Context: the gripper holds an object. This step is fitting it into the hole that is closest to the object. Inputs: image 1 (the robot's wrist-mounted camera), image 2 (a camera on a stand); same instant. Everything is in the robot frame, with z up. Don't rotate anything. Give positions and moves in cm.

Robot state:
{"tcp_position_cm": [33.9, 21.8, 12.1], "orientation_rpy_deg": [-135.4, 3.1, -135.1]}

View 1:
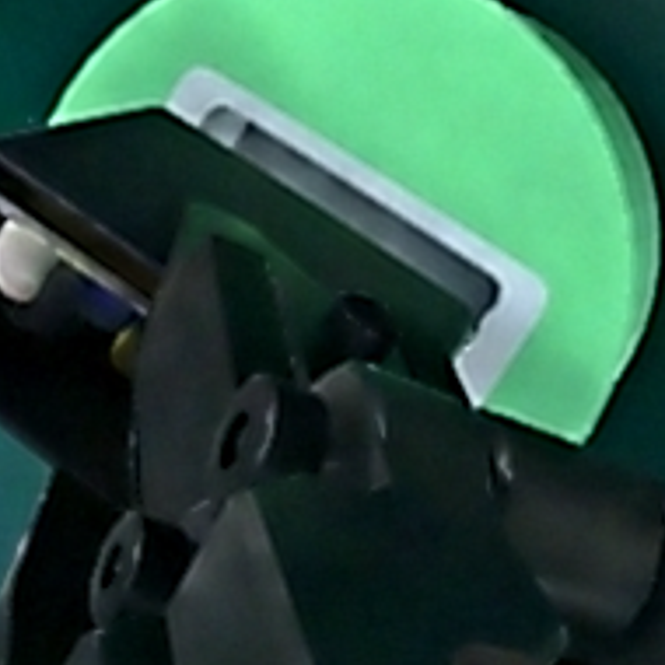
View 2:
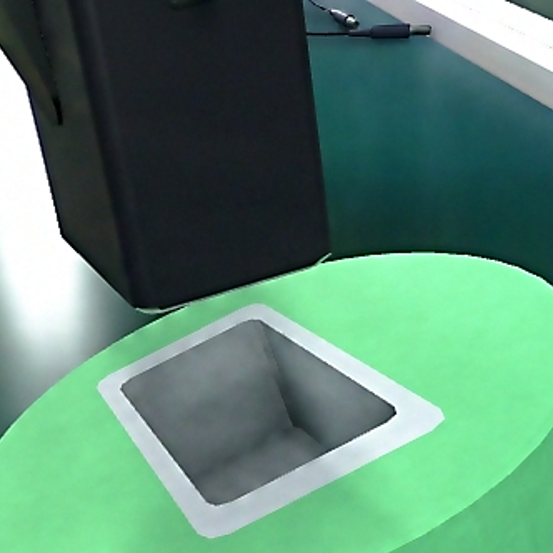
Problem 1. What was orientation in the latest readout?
[-135.4, 3.1, -135.1]
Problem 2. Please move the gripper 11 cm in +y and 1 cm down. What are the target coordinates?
[33.9, 32.8, 11.1]
